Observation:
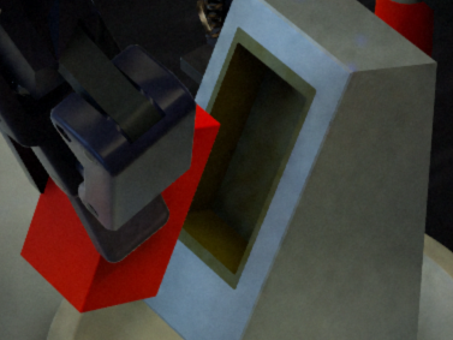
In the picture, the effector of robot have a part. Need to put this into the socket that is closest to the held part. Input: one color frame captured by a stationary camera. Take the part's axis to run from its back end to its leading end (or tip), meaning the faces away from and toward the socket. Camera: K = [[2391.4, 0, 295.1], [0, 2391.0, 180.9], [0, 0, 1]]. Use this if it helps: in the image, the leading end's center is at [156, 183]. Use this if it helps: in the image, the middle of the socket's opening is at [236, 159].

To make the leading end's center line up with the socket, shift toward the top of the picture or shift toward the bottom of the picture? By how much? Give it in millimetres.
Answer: up, 4 mm
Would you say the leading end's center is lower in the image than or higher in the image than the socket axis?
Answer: lower
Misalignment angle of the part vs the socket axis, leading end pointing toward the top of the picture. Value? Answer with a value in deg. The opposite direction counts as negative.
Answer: +1
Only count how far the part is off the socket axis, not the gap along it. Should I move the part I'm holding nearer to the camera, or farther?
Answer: I should move it nearer.
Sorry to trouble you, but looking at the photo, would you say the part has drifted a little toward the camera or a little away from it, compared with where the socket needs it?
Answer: away
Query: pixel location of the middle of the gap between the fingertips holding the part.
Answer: [103, 199]
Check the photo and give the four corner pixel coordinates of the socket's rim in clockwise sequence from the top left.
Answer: [237, 41], [307, 98], [235, 275], [169, 216]
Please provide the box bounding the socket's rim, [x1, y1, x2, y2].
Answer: [169, 41, 307, 275]
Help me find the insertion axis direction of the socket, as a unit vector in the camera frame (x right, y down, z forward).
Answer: [0.68, -0.11, 0.72]
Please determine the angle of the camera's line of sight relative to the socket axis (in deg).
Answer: 45 degrees
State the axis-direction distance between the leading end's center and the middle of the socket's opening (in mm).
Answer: 26 mm
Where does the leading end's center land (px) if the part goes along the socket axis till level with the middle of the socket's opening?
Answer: [222, 173]
